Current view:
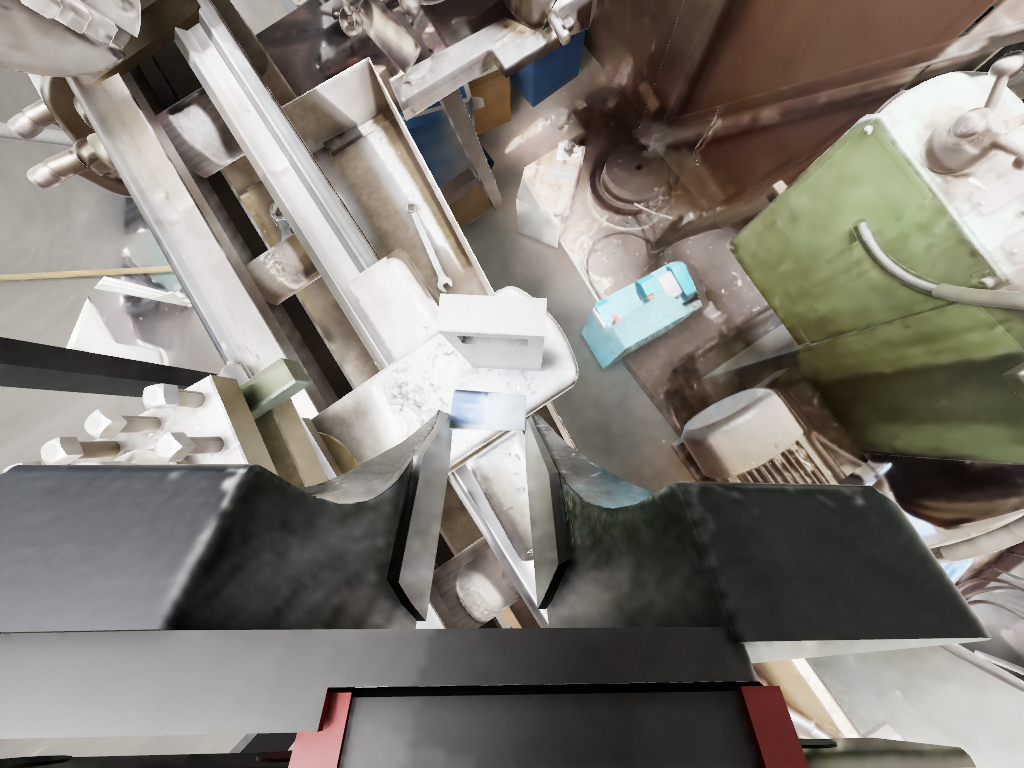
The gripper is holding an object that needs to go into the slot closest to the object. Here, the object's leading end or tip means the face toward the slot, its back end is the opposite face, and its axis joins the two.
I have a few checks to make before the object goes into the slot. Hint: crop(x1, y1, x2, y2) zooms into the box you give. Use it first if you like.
crop(430, 300, 600, 470)
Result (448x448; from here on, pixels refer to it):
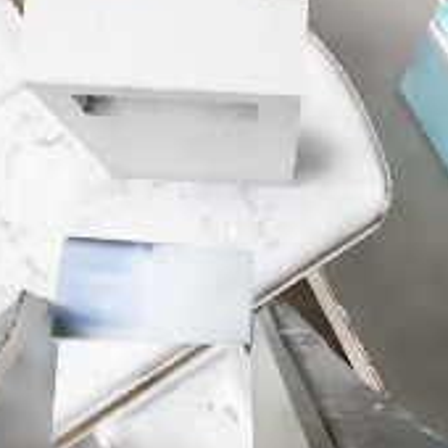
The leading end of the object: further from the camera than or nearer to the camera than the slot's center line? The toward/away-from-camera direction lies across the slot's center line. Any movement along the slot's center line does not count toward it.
Nearer
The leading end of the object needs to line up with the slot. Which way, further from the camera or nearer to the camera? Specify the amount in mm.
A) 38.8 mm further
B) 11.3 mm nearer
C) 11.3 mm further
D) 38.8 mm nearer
C
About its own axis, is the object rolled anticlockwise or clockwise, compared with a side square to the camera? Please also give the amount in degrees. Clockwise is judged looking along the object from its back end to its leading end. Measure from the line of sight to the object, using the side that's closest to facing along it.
Clockwise, 0.3°
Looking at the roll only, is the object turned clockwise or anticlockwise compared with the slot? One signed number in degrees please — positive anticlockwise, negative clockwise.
-7.3
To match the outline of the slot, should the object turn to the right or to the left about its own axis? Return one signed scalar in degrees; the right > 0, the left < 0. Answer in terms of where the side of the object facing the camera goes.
-7.3
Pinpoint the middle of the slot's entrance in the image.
(168, 109)
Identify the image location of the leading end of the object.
(157, 244)
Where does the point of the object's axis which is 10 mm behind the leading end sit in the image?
(152, 310)
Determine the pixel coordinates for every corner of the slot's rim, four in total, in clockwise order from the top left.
(69, 93), (258, 103), (259, 124), (86, 115)
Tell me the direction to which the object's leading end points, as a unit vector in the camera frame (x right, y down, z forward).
[0.07, -0.99, 0.09]
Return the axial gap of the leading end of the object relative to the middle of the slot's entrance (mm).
23.6 mm
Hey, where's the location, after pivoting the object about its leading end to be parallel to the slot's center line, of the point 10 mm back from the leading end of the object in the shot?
(152, 310)
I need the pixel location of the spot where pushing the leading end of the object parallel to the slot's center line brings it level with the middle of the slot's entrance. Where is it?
(168, 93)
